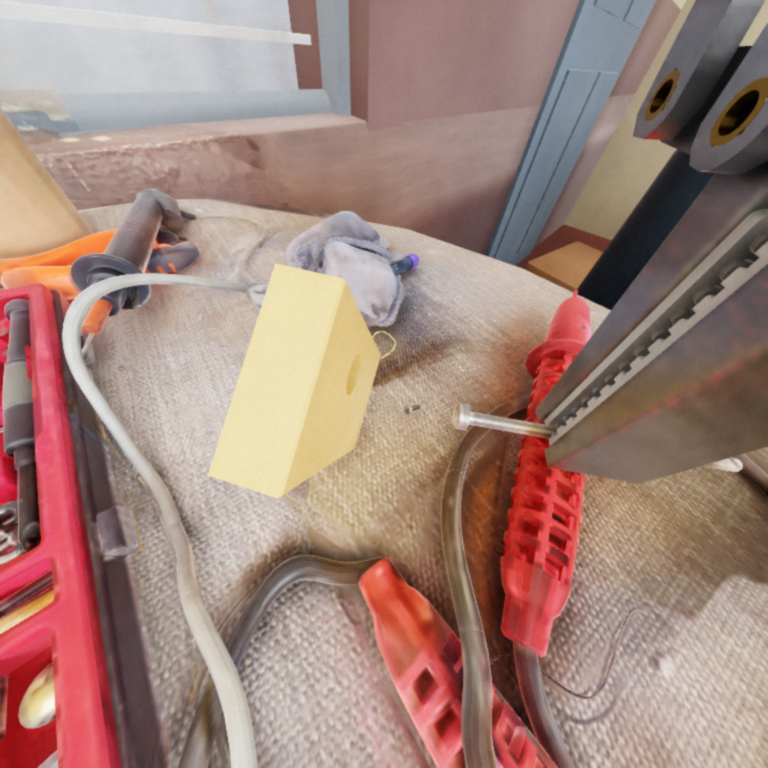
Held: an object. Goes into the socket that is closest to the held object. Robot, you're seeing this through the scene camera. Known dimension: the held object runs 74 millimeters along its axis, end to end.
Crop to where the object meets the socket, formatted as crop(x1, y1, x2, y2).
crop(310, 260, 590, 540)
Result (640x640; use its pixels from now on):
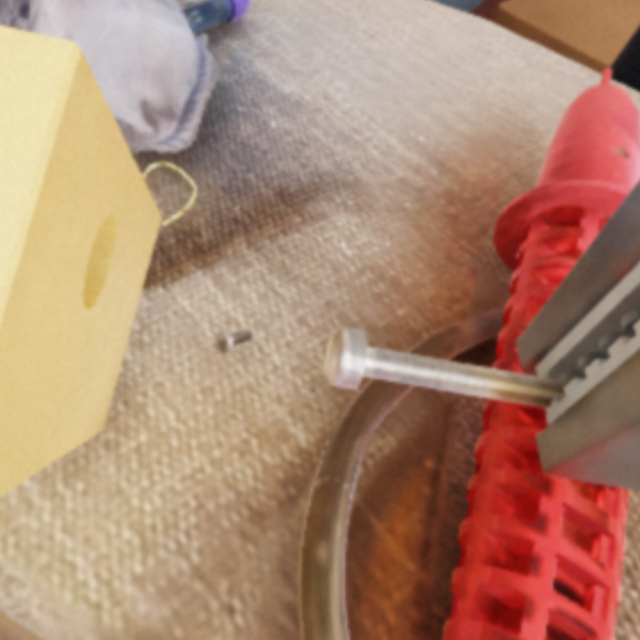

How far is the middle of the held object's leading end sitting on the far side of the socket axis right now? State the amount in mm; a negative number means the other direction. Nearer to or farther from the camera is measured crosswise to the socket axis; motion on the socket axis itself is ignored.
-3

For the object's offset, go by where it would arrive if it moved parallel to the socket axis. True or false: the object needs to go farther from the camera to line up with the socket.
True

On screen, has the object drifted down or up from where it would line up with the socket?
Down

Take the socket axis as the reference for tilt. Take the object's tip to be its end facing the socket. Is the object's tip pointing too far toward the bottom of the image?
Yes

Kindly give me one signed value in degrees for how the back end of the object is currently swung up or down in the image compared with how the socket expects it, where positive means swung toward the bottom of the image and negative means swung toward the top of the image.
-5°

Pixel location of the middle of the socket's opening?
(100, 262)

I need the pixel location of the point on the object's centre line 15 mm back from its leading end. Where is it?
(454, 377)

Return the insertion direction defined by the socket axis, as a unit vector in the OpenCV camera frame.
[-0.96, -0.25, 0.12]

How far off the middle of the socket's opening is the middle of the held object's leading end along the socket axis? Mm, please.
31 mm

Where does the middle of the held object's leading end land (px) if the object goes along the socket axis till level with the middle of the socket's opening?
(87, 289)
